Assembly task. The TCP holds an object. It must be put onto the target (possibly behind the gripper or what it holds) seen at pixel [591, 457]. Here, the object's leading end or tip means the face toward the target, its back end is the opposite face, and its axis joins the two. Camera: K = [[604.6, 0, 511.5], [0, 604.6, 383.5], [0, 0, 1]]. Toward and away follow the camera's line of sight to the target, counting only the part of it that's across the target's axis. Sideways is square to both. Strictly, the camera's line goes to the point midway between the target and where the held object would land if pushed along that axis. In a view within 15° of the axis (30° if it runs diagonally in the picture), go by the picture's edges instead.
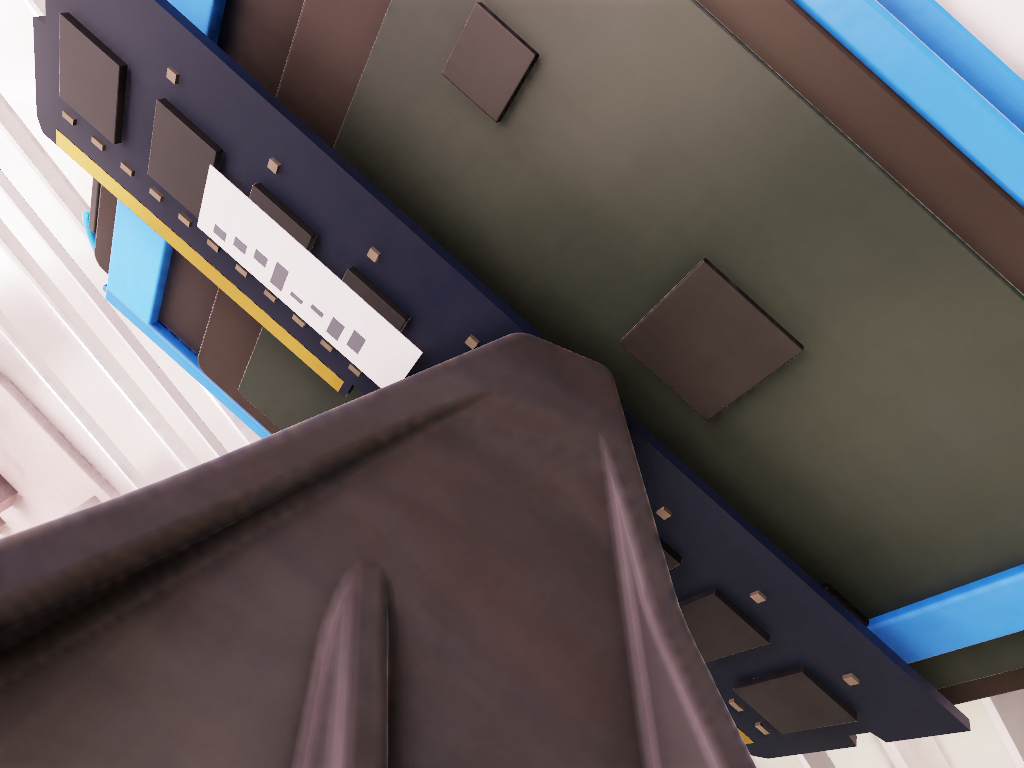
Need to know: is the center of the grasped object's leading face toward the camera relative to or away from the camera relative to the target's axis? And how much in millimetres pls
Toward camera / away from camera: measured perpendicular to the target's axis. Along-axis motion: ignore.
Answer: toward, 2.4 mm
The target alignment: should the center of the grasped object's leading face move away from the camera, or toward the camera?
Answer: away
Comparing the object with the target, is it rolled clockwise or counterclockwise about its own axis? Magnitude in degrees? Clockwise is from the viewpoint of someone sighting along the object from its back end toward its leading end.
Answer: clockwise, 1 degree
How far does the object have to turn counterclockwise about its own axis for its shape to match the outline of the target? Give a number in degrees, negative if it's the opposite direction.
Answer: 1
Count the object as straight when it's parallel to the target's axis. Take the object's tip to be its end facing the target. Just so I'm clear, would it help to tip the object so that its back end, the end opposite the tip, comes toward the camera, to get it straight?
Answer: Yes
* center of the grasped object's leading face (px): (463, 386)
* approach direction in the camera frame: [0.43, -0.48, 0.77]
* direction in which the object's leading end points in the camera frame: [0.43, -0.53, 0.73]
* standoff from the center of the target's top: 6.8 mm
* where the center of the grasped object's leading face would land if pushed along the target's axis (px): (488, 361)
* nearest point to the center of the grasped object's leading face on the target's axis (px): (573, 488)
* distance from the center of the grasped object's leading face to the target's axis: 18.9 mm
